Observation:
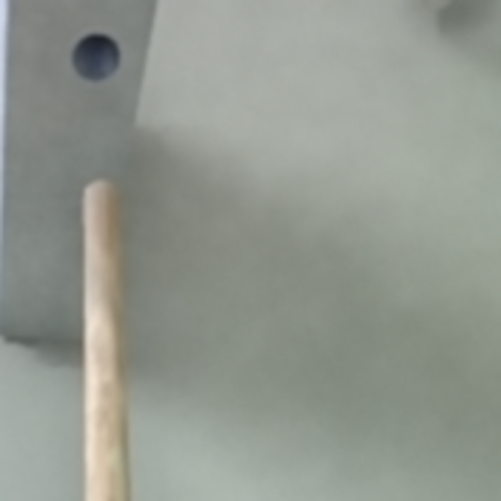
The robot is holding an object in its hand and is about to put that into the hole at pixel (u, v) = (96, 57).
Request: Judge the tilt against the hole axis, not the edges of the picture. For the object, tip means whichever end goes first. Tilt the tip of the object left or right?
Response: Left
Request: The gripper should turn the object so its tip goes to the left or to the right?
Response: So the tip goes to the left.
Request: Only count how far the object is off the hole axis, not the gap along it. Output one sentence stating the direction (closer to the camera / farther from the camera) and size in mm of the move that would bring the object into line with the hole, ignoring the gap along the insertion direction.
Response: Move it 9 mm closer to the camera.
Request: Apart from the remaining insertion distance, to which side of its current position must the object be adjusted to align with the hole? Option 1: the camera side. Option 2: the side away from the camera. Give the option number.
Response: 1
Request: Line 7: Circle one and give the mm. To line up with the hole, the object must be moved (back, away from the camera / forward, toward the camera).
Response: Forward, toward the camera, 9 mm
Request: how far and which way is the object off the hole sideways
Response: 1 mm left
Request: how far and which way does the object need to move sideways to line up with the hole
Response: 1 mm right
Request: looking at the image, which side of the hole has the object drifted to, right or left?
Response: left
